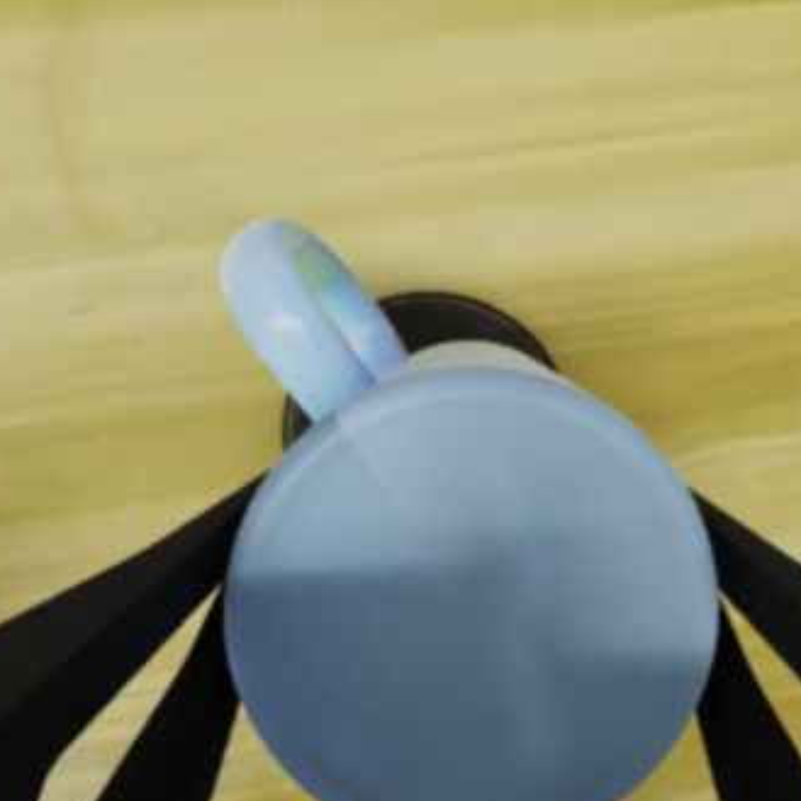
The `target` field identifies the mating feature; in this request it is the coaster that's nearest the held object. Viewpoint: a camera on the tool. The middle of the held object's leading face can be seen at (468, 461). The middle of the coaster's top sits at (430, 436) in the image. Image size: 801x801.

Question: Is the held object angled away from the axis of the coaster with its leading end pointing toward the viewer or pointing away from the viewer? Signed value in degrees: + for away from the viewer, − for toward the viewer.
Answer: 7
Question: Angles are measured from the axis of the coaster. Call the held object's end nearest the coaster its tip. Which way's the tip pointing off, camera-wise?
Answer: Away from the camera.
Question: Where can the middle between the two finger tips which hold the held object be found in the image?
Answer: (472, 497)
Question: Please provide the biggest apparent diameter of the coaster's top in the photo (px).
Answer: 292 px
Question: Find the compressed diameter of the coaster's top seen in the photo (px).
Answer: 273 px
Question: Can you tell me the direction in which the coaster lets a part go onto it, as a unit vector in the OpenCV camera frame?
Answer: [-0.09, -0.18, 0.98]
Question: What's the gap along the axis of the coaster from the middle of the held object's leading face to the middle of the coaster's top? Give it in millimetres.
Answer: Hard to tell from this far: probably 11 to 32 mm. A closer look would help.
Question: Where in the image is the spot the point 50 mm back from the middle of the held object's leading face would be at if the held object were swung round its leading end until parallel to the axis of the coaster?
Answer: (485, 543)
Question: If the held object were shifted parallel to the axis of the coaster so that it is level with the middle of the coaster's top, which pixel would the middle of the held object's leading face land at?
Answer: (463, 434)
